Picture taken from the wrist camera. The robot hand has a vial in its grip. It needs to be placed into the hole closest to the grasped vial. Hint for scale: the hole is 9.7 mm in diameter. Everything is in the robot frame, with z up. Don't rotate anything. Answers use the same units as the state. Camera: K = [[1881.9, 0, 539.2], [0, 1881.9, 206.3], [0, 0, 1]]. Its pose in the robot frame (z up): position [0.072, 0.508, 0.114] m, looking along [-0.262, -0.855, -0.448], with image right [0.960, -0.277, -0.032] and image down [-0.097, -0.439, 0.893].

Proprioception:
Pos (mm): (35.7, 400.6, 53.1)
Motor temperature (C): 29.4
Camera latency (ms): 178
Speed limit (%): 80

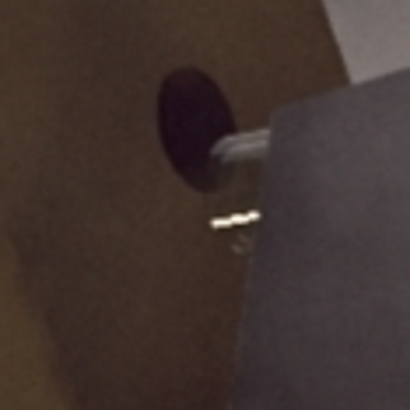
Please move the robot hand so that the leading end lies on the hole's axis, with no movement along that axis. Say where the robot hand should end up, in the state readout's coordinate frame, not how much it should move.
(35.2, 403.0, 48.2)
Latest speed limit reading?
80%
